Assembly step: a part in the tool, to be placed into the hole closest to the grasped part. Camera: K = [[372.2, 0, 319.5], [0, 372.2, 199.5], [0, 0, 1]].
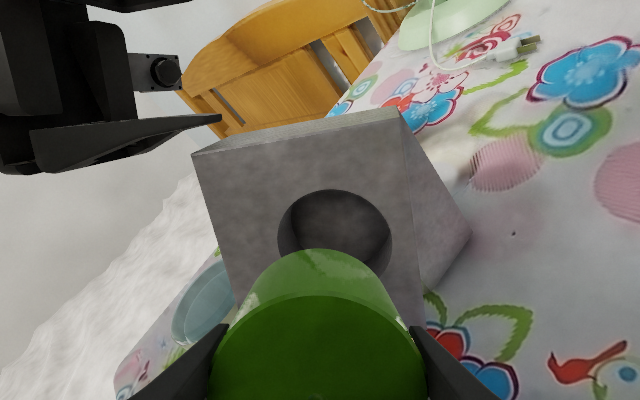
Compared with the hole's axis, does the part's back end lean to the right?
Yes

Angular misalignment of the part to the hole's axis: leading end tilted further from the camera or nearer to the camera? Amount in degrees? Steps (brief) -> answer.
If it were straight, the part would be seen about 39° from end-on
It's seen about 22° from end-on
Its back end leans 39 - 22 = 17° nearer to the camera, so its leading end points further from the camera
Answer: 17° further

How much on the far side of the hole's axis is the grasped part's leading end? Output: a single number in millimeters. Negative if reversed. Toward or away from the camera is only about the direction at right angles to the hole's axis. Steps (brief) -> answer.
Leading end at (318, 322), hole at (333, 244)
Gap along the axis ≈ 45.7 mm
Pushed straight in, it lands at (334, 258)
Its miss has a component of 13.8 px further from the camera
Scale that way ≈ 1.94 px/mm
Offset = 13.8 / 1.94 = 7.1 mm
Answer: +7.1
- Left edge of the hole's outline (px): (278, 229)
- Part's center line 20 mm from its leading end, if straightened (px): (307, 365)
